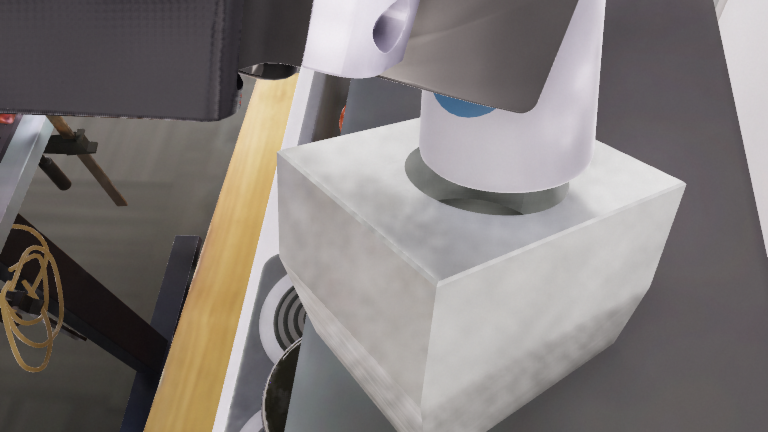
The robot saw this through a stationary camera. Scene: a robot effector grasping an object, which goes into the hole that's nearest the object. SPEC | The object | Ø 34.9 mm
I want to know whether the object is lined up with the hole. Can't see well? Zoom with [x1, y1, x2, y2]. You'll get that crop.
[330, 20, 690, 380]
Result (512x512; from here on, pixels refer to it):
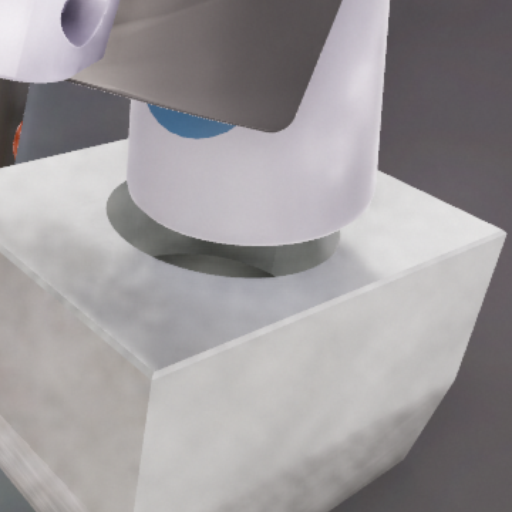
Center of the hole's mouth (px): (222, 216)
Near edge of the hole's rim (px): (210, 274)
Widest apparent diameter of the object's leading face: 239 px
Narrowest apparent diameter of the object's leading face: 103 px
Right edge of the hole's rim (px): (340, 235)
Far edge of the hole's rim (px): (231, 169)
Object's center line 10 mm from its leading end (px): (251, 130)
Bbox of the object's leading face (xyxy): [130, 149, 369, 252]
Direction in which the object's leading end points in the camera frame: [0.04, 0.86, 0.51]
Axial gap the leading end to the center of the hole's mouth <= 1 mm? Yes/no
No
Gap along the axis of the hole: 6.3 mm
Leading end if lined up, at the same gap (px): (228, 179)
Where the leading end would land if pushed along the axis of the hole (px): (240, 232)
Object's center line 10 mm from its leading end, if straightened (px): (258, 130)
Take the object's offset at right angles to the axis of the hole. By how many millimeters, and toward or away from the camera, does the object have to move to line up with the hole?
4.4 mm away from the camera.
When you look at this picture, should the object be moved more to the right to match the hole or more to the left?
left
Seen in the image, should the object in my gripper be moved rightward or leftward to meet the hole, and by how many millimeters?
Leftward, 3.1 mm
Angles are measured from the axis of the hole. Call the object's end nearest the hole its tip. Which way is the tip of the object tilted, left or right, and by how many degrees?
Right, 5.9 degrees
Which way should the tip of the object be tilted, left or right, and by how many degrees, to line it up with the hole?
Left, 5.9 degrees
